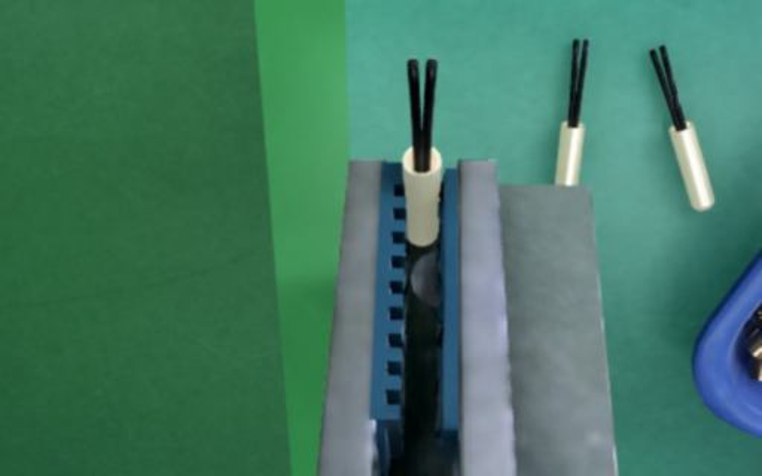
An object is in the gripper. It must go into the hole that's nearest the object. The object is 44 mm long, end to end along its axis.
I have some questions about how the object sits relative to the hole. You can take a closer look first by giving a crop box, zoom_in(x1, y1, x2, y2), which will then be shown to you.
zoom_in(320, 100, 550, 330)
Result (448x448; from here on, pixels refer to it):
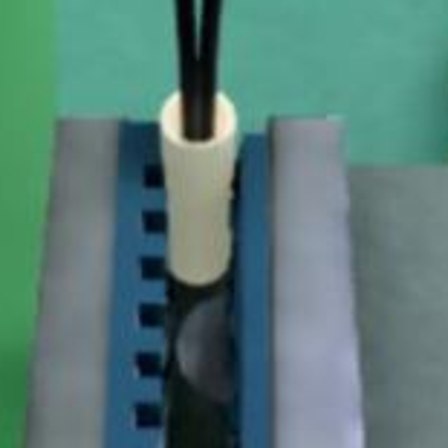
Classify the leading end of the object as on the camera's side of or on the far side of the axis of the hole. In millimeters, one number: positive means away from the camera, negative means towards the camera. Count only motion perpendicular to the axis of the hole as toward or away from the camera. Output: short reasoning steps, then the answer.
Leading end at (197,263), hole at (235,348)
Gap along the axis ≈ 12.7 mm
Pushed straight in, it lands at (196,326)
Its miss has a component of 19.1 px away from the camera
Scale that way ≈ 9.42 px/mm
Offset = 19.1 / 9.42 = 2.0 mm
So: 2.0
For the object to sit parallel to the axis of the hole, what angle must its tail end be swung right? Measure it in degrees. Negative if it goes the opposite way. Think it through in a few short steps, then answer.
Leading end at (197,263)
30 mm back along its center line: (198,59)
If it were straight, that would be at (202,63)
The difference has a component of 4.3 px left
At about 13.9 px/mm, that's 4.3 / 13.9 = 0.3 mm
Its tail end leans asin(0.3 / 30) = 1° that way, so its leading end points right
So: 1
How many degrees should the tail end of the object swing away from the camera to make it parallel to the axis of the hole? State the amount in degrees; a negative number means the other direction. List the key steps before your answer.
Leading end at (197,263)
30 mm back along its center line: (198,59)
If it were straight, that would be at (202,63)
The difference has a component of 3.6 px away from the camera
At about 11.34 px/mm, that's 3.6 / 11.34 = 0.3 mm
Its tail end leans asin(0.3 / 30) = 1° that way, so its leading end points towards the camera
So: -1
